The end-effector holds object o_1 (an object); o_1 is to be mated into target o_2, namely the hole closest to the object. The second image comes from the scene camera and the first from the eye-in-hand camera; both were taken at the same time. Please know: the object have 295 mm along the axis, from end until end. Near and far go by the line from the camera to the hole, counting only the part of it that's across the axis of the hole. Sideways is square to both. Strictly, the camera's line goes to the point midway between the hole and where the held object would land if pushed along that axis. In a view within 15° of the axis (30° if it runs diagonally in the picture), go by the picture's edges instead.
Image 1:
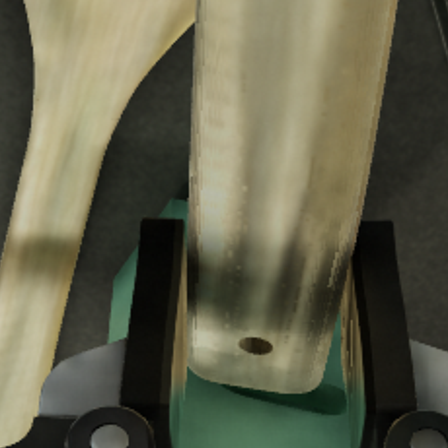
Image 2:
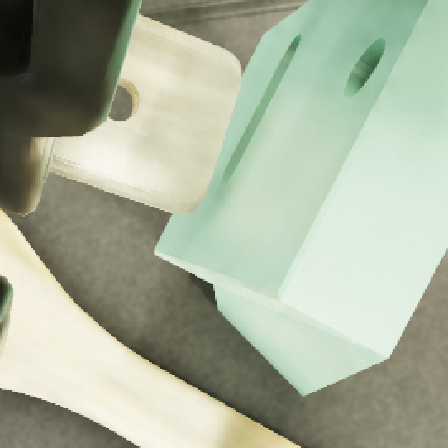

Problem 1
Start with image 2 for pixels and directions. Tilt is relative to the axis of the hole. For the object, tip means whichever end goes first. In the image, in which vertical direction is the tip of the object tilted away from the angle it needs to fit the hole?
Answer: Up

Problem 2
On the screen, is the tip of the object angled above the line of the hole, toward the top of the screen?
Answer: Yes

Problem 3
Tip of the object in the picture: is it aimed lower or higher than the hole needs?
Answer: higher

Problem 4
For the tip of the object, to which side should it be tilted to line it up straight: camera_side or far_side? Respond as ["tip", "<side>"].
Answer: ["tip", "camera_side"]

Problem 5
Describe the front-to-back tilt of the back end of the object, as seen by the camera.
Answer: Leaning toward the camera

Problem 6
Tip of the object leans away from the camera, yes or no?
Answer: Yes

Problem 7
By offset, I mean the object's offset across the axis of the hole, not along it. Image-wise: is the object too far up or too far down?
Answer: Too far down
